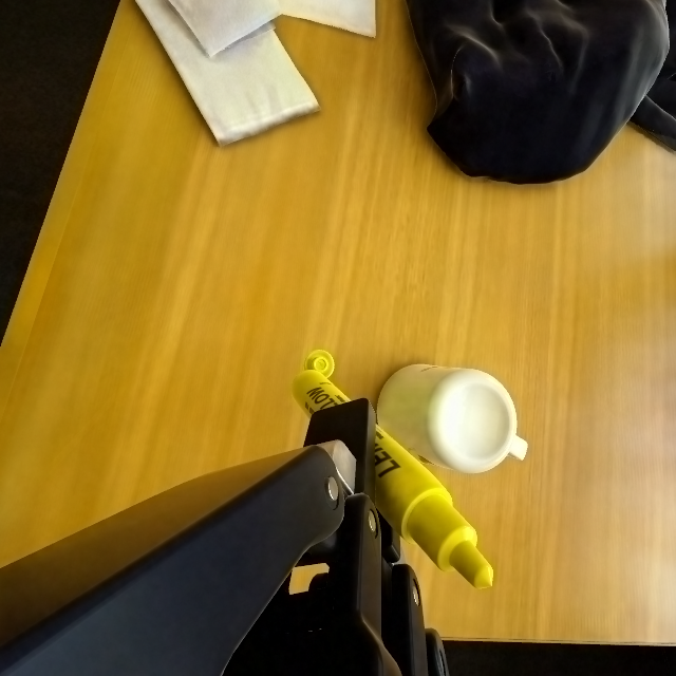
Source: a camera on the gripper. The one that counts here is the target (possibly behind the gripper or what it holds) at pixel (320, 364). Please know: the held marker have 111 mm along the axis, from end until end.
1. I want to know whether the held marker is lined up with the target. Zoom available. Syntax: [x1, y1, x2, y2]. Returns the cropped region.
[250, 340, 360, 450]
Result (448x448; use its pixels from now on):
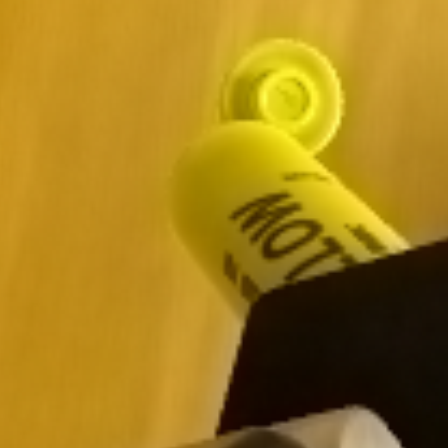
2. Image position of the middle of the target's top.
(284, 99)
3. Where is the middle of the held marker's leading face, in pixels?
(234, 189)
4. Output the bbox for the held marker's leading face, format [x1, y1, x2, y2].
[161, 117, 304, 260]
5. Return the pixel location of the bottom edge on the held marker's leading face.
(224, 260)
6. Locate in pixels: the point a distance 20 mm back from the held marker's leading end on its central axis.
(294, 254)
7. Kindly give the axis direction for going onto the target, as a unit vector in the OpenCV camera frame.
[-0.21, 0.14, 0.97]
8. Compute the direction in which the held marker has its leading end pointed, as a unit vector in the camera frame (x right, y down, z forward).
[-0.40, -0.22, 0.89]
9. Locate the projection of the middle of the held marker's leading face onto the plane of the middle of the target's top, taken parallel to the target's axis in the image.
(207, 189)
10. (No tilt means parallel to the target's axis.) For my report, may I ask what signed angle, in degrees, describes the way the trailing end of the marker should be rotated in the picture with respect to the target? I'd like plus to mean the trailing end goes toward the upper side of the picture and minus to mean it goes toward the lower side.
+20°
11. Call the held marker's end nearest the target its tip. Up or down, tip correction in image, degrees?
Down 20°
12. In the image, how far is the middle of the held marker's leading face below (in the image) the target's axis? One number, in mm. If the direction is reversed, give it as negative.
12.9
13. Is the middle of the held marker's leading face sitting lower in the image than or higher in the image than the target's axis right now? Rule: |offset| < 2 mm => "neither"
Lower
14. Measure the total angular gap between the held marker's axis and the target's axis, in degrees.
24°
